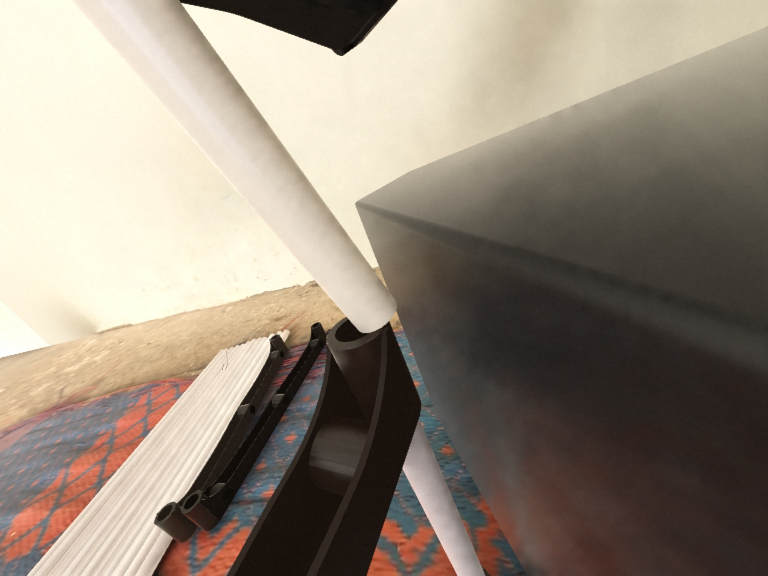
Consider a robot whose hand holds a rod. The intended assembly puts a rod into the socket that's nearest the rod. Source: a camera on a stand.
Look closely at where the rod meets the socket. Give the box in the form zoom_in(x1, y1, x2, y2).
zoom_in(240, 120, 520, 400)
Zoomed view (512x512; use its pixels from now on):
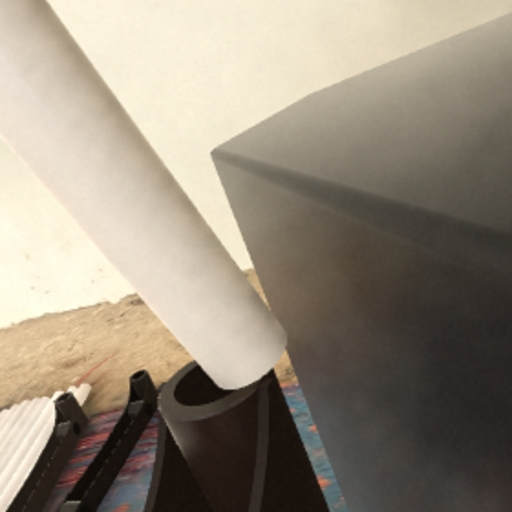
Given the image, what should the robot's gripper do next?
Swing the rod's upper end 13° right and 2° farther from the camera, pivoting on its bottom. Shift the rod 6.8 mm left and 3.3 mm farther from the camera. Then push it straight in.
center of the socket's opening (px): (213, 379)
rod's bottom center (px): (249, 355)
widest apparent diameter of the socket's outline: 84 px
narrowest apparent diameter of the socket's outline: 42 px
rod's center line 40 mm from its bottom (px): (68, 127)
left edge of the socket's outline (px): (174, 397)
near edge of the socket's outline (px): (220, 400)
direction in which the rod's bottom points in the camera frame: [0.52, 0.72, 0.46]
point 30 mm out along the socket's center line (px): (131, 206)
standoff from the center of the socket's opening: 2.9 mm
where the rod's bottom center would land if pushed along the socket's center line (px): (256, 370)
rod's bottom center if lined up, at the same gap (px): (206, 364)
